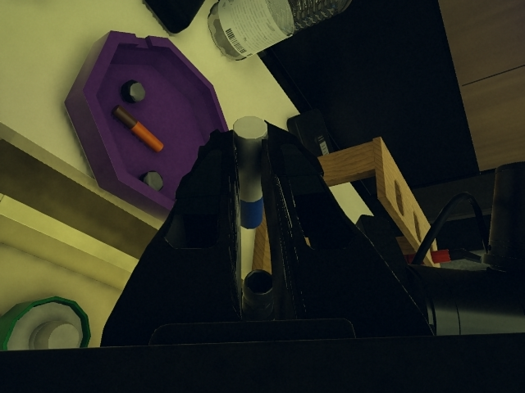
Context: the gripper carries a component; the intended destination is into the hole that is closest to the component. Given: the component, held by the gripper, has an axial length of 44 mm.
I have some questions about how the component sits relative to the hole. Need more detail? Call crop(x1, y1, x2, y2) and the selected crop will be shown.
crop(140, 120, 360, 340)
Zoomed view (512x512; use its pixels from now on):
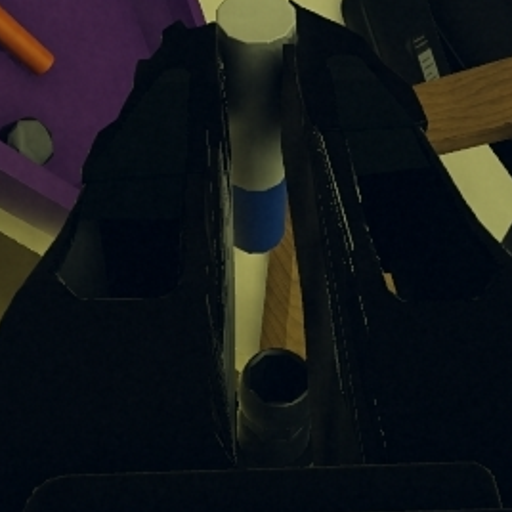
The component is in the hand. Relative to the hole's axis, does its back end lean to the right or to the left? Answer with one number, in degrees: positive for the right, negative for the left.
-1
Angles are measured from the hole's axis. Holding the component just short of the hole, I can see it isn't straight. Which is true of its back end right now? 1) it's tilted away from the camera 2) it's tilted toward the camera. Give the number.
2
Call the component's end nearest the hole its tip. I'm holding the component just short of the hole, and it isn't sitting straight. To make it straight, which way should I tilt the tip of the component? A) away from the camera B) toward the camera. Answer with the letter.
B
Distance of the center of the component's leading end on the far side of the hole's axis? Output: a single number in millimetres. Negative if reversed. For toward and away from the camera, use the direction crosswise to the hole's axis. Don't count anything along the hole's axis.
1.8
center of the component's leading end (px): (255, 232)
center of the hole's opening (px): (277, 376)
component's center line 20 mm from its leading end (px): (255, 150)
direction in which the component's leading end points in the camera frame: [-0.03, 0.59, 0.80]
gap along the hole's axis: 34.9 mm
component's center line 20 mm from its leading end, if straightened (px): (258, 130)
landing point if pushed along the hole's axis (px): (251, 366)
